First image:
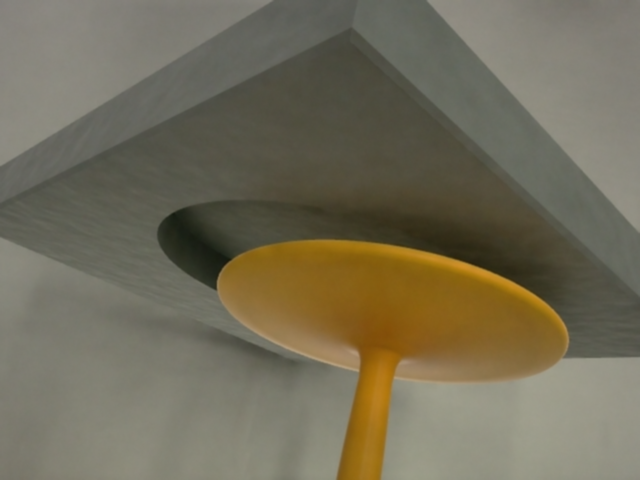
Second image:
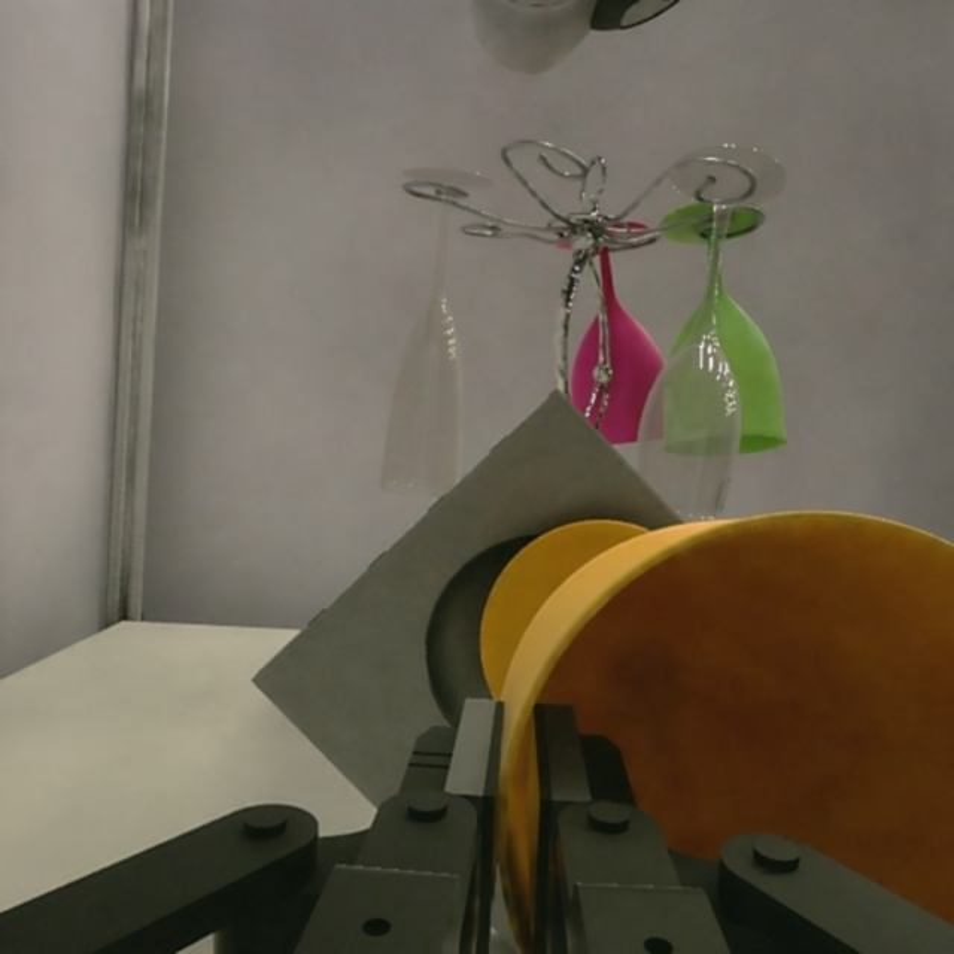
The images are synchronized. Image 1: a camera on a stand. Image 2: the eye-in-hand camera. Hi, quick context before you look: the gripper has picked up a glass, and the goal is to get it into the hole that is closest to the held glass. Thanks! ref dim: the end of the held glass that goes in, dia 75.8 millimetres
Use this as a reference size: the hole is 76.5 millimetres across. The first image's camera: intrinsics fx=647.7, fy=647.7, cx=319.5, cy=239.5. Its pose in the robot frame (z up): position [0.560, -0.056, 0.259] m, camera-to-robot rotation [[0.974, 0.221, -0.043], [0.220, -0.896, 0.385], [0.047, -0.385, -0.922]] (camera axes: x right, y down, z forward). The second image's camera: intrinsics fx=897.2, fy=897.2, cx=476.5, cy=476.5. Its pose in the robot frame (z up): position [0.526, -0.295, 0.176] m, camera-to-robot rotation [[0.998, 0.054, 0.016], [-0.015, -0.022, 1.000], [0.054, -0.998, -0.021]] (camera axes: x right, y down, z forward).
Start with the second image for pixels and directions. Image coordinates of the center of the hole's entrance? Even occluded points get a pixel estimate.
(542, 651)
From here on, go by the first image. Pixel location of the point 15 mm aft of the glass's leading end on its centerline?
(374, 385)
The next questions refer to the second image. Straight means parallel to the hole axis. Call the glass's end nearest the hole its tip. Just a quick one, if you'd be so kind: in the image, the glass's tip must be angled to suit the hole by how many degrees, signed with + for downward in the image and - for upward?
-3°
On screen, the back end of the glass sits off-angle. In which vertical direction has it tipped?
Up
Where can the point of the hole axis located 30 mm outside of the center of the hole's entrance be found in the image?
(554, 674)
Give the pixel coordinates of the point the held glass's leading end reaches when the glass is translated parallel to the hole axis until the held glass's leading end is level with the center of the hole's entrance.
(595, 635)
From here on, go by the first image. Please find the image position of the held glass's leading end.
(385, 319)
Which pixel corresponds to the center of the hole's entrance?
(317, 278)
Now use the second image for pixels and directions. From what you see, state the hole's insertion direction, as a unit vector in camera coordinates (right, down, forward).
[-0.04, -0.02, 1.00]
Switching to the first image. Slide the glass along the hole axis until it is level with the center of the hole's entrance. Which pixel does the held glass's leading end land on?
(391, 284)
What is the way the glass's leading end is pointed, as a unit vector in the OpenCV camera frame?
[0.20, -0.88, 0.44]
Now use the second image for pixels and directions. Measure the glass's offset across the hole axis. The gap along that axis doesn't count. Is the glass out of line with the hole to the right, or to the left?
right
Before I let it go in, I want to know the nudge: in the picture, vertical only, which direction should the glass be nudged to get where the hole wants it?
Down
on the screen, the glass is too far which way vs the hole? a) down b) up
b
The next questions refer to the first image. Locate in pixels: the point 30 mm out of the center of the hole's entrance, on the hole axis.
(289, 404)
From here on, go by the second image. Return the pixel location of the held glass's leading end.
(600, 640)
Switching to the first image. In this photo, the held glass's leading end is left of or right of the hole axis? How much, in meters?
Right, 0.0172 m
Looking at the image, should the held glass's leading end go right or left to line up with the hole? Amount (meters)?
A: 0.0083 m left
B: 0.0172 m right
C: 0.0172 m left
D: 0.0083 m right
C
